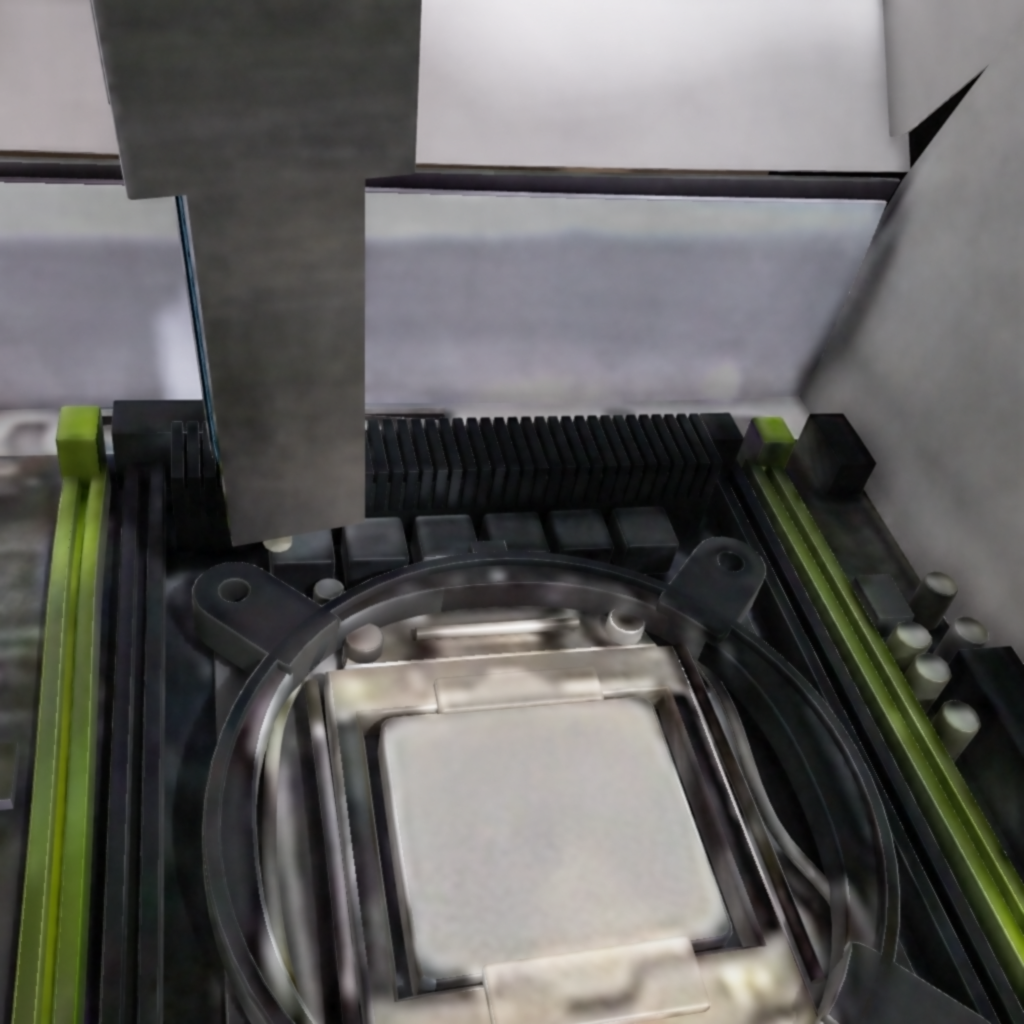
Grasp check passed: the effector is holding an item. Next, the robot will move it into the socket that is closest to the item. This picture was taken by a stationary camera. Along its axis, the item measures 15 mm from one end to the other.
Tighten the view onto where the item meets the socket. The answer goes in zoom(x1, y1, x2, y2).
zoom(170, 500, 370, 700)
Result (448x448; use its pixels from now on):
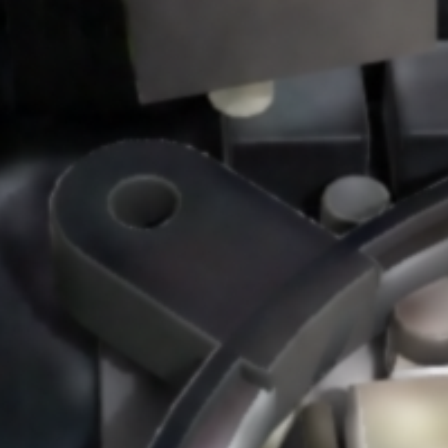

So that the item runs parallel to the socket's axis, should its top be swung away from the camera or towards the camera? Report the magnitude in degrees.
Away, 1°

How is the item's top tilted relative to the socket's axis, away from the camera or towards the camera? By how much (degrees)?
Towards, 1°

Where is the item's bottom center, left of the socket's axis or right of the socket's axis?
Right

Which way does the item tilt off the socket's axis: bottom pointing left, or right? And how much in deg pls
0°
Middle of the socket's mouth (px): [144, 202]
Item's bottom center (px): [241, 97]
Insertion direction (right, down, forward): [-0.16, 0.72, 0.68]

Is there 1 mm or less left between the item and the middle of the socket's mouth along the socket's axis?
No
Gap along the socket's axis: 10.0 mm
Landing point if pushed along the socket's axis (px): [239, 204]
